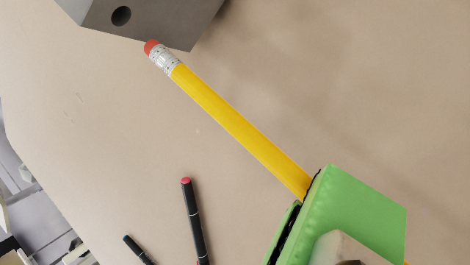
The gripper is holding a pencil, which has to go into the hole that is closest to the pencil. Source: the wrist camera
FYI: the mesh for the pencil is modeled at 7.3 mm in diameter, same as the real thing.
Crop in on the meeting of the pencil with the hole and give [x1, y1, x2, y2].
[60, 0, 210, 150]
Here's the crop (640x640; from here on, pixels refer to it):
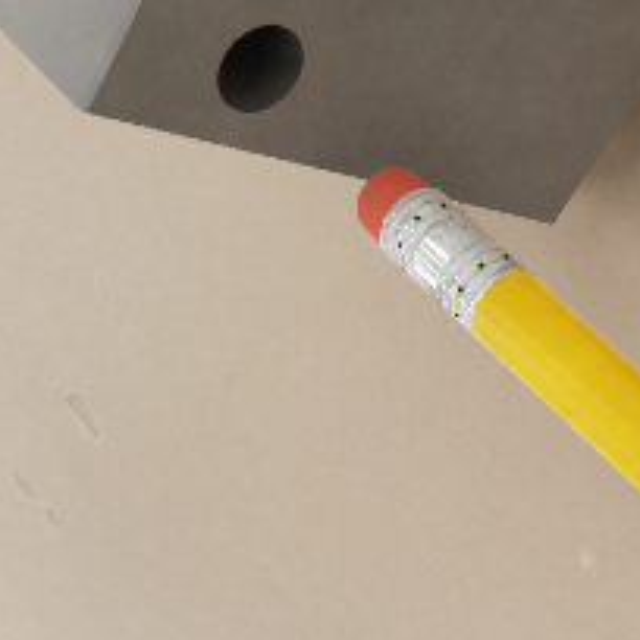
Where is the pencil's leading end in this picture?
(384, 196)
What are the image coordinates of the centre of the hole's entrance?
(261, 69)
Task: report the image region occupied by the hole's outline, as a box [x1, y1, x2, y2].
[217, 24, 303, 112]
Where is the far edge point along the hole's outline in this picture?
(286, 94)
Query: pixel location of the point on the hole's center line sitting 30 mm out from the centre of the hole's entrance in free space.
(493, 295)
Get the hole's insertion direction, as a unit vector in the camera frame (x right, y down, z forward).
[-0.70, -0.69, 0.18]
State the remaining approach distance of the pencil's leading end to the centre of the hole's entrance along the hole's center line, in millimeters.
13.3 mm
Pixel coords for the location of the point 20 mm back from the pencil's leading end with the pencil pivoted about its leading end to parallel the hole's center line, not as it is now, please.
(536, 344)
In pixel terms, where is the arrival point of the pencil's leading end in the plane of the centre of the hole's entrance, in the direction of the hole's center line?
(288, 103)
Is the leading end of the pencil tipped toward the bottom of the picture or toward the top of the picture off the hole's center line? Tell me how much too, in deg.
1° down
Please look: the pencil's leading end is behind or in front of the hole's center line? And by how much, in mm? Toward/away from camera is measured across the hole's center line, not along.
5.2 mm behind
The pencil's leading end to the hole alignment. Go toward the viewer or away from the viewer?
toward
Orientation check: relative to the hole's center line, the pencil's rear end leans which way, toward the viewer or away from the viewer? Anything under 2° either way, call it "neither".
toward
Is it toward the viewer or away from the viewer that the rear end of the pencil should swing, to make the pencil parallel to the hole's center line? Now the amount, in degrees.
7° away
